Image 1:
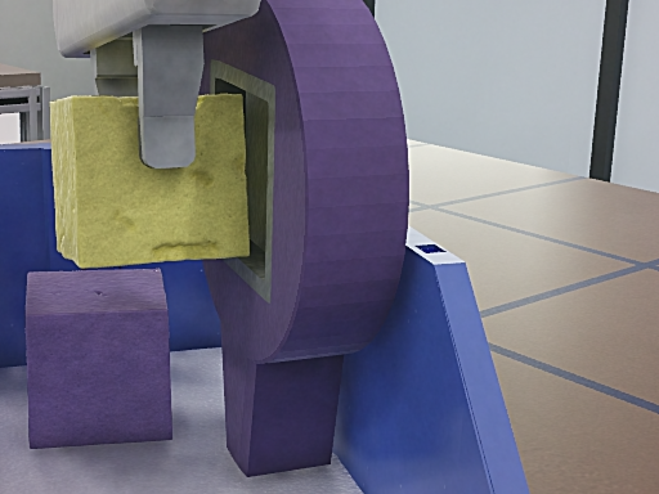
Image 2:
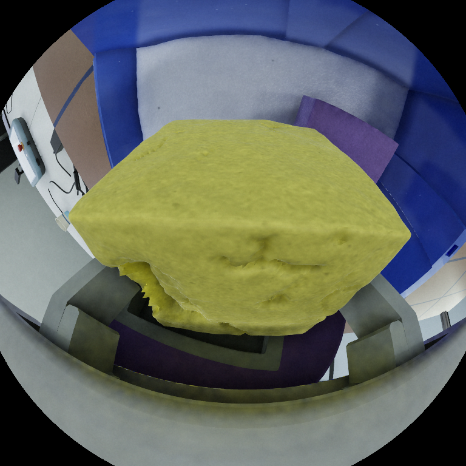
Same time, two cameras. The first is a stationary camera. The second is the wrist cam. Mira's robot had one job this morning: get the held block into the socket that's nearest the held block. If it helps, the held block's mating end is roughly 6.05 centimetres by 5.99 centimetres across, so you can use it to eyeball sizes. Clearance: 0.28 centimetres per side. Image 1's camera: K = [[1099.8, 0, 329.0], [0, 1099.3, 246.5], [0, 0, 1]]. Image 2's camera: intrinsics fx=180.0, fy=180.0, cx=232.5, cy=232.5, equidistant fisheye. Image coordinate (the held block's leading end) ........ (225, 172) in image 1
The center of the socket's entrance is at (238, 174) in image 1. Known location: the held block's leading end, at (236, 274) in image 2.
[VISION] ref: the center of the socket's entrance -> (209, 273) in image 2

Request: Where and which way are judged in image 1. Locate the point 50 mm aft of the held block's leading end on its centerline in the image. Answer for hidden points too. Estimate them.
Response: (96, 178)
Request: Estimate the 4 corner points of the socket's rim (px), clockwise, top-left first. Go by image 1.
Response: (215, 76), (268, 101), (265, 283), (214, 236)
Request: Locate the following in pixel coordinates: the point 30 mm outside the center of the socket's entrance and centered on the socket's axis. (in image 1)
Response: (161, 178)
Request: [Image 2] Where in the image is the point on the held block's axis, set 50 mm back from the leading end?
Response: (243, 180)
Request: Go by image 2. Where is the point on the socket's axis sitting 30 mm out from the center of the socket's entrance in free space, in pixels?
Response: (203, 230)
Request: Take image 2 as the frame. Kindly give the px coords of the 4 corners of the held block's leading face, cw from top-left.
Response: (189, 227), (287, 232), (303, 335), (162, 327)
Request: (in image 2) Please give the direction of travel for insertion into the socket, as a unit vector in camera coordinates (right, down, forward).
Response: [-0.02, 0.69, 0.72]
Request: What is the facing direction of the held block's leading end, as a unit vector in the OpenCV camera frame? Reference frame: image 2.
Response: [-0.02, 0.69, 0.72]
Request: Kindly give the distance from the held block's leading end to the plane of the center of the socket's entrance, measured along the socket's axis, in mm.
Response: 1.4 mm
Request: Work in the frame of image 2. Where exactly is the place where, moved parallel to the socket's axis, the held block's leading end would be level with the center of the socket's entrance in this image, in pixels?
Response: (236, 275)
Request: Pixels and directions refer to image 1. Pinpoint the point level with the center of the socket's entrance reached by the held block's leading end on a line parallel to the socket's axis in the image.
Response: (228, 172)
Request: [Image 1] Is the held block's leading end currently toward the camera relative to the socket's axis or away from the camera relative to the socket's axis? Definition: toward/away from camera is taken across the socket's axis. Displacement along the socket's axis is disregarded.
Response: Away
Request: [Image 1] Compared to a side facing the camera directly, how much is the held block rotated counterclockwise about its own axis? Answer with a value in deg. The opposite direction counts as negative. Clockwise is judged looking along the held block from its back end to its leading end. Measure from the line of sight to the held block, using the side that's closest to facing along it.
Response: -3
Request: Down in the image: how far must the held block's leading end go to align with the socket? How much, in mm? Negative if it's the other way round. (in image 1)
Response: 1.1
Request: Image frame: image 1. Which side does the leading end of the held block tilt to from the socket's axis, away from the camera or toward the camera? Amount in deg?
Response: 0°
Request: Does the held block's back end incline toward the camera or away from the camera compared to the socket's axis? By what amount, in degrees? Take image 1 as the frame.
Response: 0°
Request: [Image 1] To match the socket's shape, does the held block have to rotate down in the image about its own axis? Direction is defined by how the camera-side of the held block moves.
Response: Yes
